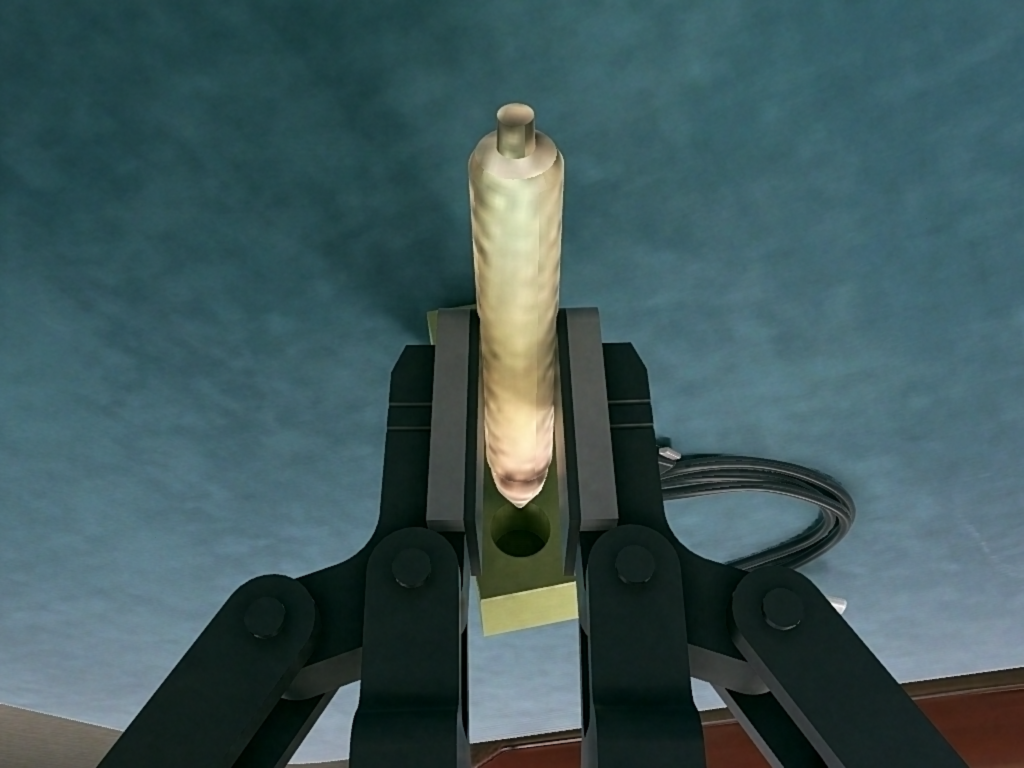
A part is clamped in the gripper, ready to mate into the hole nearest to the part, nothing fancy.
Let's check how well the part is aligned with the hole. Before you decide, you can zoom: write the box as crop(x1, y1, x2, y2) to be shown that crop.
crop(390, 340, 640, 590)
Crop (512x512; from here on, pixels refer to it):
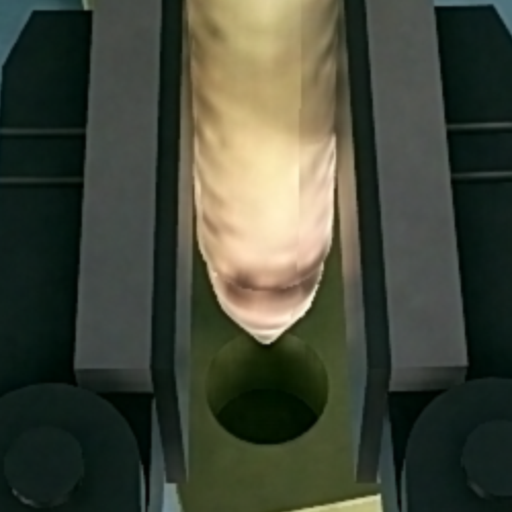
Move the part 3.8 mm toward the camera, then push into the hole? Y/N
No. Swing the part's tail end 4.8° toward the camera, pivoting on its leading end. Then make that move, and push it straight in.
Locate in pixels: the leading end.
[265, 336]
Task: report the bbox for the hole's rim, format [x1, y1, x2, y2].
[205, 330, 328, 444]
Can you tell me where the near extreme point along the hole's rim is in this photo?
[266, 445]
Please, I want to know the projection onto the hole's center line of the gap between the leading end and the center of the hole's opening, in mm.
3.9 mm
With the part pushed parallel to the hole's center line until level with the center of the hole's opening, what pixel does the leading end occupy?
[265, 352]
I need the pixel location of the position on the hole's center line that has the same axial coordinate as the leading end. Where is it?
[267, 371]
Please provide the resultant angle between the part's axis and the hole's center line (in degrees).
4.9°
